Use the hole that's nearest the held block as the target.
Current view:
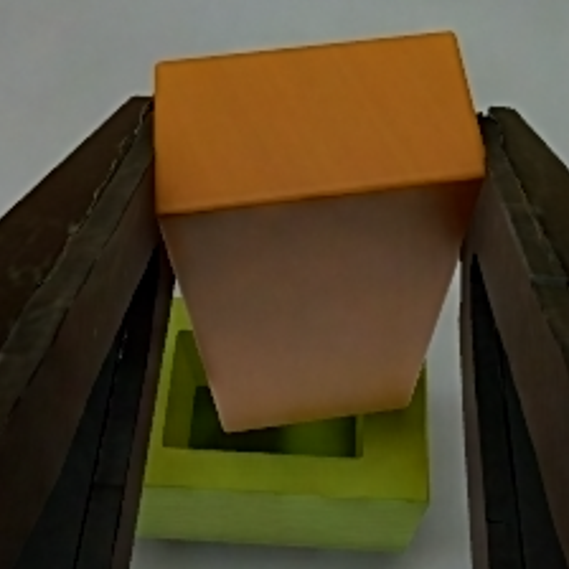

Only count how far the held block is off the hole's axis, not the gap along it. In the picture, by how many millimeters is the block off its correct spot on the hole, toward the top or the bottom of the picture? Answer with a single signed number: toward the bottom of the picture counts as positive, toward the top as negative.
-2.6 mm

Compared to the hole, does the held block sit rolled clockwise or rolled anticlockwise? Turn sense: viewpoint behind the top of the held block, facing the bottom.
Anticlockwise

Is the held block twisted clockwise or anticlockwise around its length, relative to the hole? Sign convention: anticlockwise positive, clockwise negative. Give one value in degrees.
10

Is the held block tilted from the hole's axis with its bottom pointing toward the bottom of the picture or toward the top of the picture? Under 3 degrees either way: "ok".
ok

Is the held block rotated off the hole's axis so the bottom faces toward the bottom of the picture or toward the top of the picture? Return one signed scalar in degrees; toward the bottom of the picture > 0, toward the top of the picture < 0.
-1

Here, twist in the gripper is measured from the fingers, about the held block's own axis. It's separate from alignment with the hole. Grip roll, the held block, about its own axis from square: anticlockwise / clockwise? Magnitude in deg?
10 degrees anticlockwise

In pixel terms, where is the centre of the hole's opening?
(266, 391)

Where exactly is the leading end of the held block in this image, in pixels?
(312, 368)

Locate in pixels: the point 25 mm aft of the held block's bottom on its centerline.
(312, 322)

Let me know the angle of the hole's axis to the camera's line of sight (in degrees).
13

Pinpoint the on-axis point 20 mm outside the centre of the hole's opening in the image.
(261, 355)

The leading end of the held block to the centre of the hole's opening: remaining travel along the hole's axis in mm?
Unclear from nearly end-on: about 0 to 13 mm. A side view would settle it.

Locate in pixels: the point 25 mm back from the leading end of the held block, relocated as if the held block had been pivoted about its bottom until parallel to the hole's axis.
(312, 318)

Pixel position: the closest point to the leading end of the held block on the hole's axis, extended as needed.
(265, 387)

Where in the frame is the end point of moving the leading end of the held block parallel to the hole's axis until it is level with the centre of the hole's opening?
(312, 372)

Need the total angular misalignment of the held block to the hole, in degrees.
1

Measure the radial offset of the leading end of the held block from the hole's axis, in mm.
7.6
